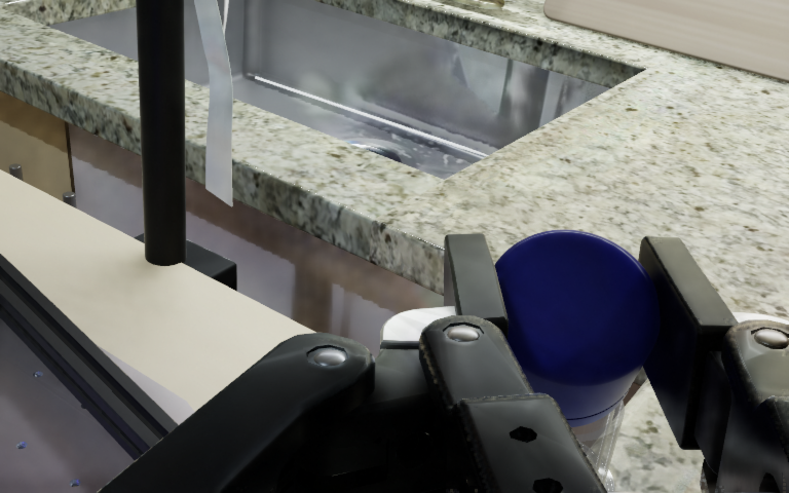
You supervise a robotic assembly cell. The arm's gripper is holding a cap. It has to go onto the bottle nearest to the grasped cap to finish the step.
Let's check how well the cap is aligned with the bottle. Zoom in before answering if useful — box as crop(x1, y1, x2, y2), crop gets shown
crop(390, 170, 690, 470)
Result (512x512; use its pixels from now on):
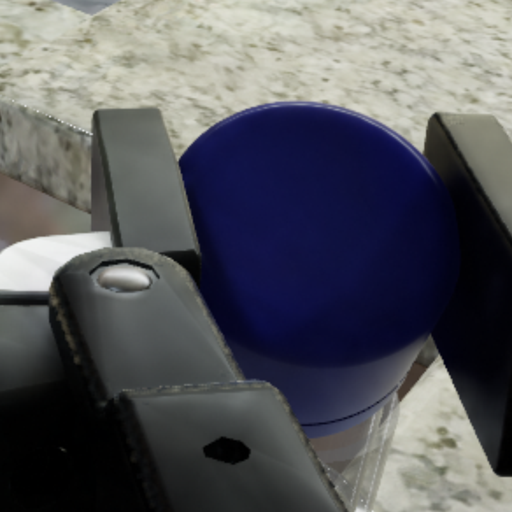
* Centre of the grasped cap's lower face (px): (280, 313)
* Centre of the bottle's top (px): (286, 385)
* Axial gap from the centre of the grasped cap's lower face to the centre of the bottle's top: 8.3 mm
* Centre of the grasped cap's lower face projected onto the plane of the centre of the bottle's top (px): (267, 372)
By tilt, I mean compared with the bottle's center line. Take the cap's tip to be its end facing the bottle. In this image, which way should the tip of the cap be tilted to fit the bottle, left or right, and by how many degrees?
Right, 4 degrees
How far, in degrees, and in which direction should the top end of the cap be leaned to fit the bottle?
4° to the left
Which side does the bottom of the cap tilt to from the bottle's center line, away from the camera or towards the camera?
Away
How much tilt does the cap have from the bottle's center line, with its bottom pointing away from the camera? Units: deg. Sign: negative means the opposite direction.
27
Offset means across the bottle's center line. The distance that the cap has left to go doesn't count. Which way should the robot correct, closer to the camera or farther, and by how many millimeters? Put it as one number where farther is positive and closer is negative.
-1.7 mm
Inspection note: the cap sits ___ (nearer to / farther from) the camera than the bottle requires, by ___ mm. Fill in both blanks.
Farther from, 1.7 mm
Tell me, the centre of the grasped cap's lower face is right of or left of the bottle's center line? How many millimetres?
2.3 mm left
